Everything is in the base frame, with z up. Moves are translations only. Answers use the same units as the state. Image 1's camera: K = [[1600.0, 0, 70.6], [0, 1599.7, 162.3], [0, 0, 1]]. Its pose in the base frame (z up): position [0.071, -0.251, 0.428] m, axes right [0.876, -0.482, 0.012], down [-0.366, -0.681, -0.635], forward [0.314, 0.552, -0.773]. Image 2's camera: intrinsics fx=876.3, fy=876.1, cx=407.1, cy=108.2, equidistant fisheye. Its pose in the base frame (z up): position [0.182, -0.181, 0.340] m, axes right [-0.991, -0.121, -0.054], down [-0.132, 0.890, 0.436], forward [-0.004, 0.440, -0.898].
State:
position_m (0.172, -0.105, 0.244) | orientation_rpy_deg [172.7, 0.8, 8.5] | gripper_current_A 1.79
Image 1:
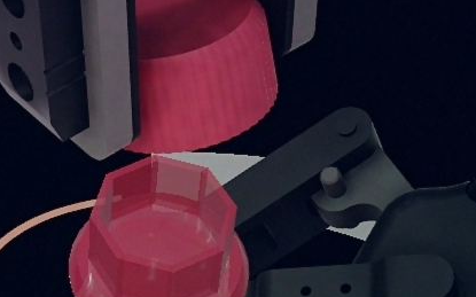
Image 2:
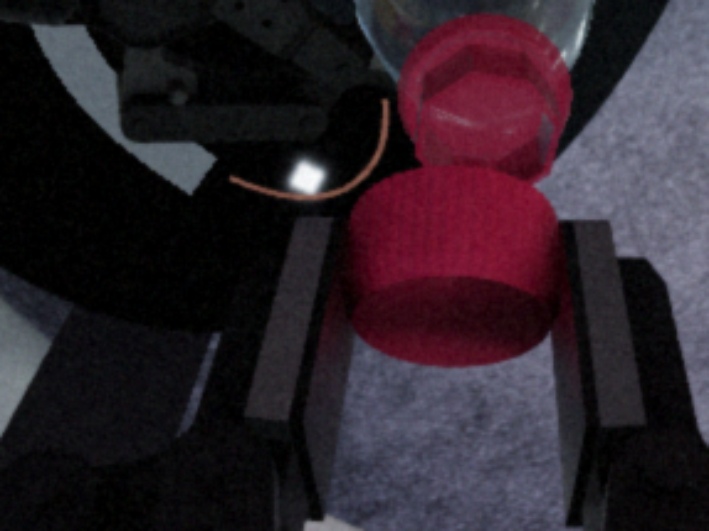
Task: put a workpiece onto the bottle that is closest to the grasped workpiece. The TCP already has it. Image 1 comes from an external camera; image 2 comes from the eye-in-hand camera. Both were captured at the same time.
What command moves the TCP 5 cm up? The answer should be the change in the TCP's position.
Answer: (0.000, 0.000, 0.050)
